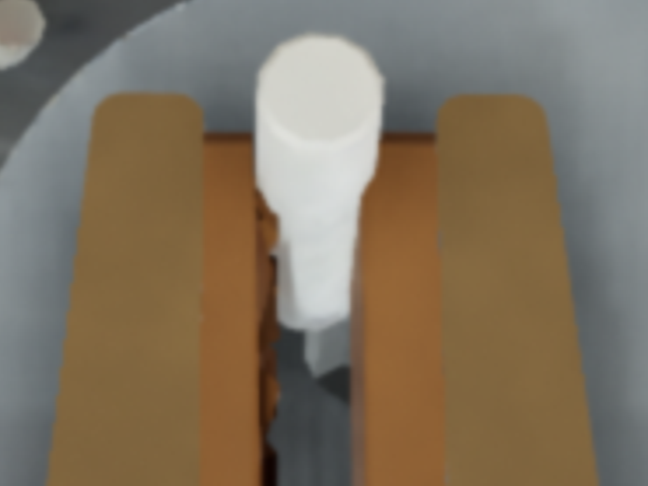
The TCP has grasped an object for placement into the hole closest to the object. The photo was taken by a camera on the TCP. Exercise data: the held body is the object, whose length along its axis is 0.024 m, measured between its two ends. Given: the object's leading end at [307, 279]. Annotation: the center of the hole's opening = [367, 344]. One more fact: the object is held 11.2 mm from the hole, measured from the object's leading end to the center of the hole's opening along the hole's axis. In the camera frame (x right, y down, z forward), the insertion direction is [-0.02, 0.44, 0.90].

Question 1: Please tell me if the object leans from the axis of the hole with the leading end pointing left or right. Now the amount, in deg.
right, 0.6°

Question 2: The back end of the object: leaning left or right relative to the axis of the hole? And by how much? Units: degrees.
left, 0.6°

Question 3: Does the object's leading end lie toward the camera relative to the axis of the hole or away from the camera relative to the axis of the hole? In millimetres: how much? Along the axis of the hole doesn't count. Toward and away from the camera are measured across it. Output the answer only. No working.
toward, 0.8 mm

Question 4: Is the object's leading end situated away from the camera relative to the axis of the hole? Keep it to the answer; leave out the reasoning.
no
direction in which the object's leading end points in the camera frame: [-0.01, 0.44, 0.90]
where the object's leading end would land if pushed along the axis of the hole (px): [300, 350]
